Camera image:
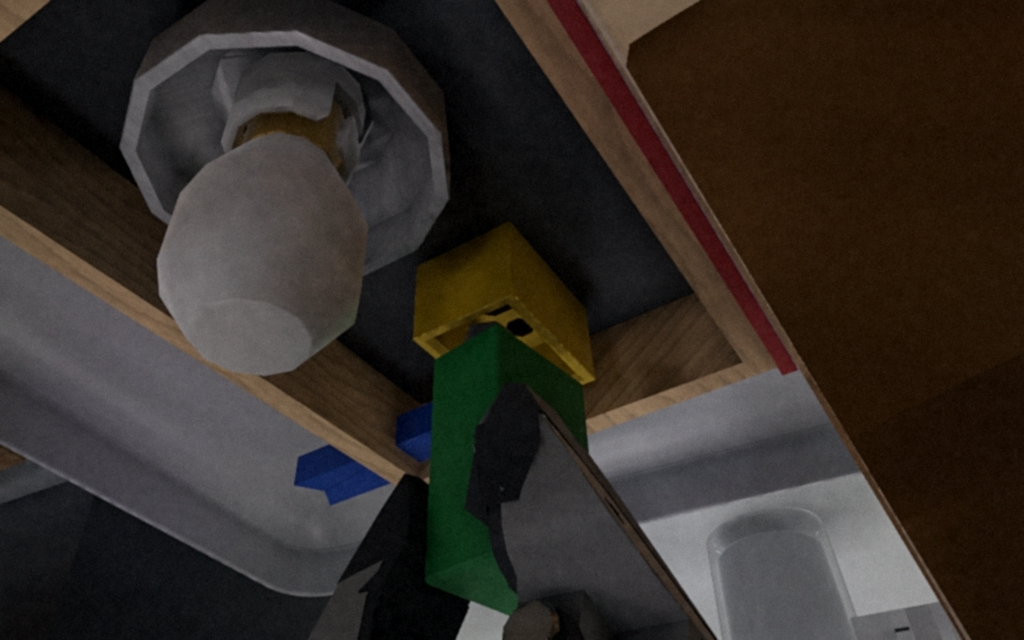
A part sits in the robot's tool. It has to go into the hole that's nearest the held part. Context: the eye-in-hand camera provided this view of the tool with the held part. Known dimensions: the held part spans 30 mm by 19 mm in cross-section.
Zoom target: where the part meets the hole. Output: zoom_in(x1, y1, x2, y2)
zoom_in(120, 40, 720, 640)
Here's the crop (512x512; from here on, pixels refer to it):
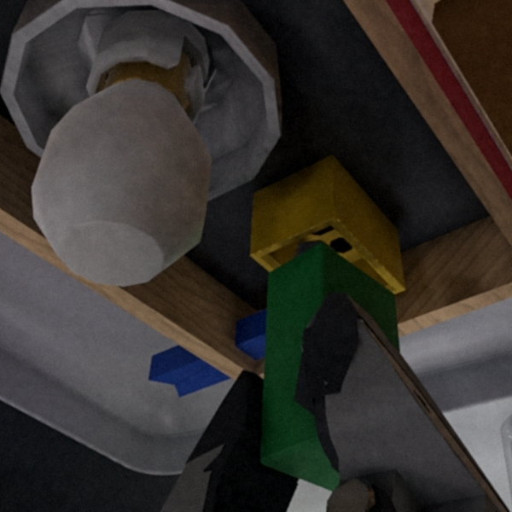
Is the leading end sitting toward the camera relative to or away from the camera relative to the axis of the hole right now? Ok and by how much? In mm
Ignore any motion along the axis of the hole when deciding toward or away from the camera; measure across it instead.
Toward, 9.7 mm
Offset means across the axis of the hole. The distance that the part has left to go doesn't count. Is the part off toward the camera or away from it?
toward
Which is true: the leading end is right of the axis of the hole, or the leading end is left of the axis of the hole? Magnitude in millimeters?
Left, 0.4 mm
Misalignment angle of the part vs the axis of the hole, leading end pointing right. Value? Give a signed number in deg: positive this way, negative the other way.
1
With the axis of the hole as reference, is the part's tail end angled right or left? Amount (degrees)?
Left, 1°
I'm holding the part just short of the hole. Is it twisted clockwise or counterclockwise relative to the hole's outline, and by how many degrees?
Counterclockwise, 9 degrees.
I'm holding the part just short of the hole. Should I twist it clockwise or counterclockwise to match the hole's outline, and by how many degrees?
Clockwise, 9 degrees.
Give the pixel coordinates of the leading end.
(328, 260)
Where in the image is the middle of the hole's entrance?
(330, 273)
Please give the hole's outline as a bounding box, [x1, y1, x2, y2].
[262, 225, 394, 314]
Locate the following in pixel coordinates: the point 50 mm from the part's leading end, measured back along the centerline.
(333, 443)
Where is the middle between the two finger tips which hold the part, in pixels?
(328, 370)
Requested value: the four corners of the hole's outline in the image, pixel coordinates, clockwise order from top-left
(262, 257), (332, 225), (394, 289), (329, 314)
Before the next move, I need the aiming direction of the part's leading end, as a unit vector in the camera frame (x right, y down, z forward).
[-0.03, -0.77, 0.64]
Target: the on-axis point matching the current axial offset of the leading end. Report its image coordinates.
(331, 282)
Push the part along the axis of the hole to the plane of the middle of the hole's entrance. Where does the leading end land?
(328, 251)
